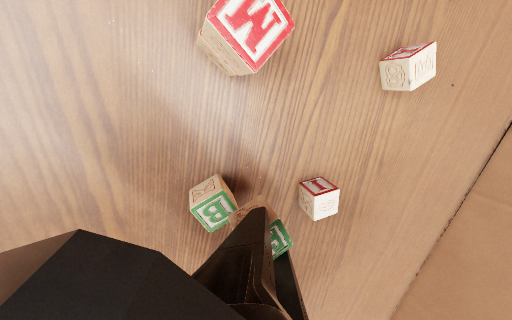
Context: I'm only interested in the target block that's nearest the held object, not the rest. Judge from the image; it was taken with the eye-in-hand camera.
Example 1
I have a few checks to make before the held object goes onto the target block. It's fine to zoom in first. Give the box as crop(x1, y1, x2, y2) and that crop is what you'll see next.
crop(150, 130, 330, 310)
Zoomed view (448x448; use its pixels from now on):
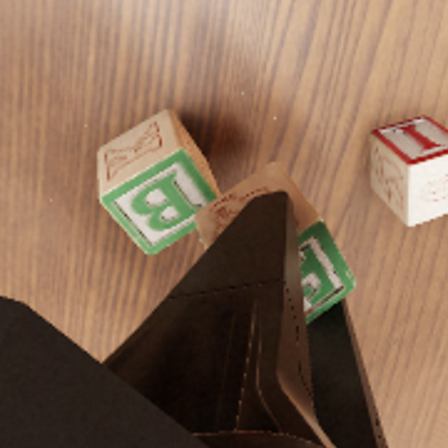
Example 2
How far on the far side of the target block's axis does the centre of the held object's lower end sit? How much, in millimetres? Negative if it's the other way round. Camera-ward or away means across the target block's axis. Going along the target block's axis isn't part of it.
8.8
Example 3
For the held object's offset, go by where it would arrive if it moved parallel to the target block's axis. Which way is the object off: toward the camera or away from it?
Away from the camera, 8.8 mm.
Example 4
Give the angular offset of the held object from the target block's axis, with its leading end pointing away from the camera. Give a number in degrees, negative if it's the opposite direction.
1
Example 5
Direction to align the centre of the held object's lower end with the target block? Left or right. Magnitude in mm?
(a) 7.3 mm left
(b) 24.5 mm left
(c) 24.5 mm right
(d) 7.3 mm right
b
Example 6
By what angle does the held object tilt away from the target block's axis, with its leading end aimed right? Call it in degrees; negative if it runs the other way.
-3
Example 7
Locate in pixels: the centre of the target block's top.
(165, 204)
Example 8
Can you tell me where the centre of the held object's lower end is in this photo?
(254, 217)
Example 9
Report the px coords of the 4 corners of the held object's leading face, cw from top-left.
(190, 214), (275, 157), (311, 220), (235, 273)
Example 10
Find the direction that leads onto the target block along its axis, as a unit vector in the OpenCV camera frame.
[-0.32, -0.36, 0.87]
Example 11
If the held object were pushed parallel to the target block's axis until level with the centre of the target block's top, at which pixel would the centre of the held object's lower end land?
(244, 196)
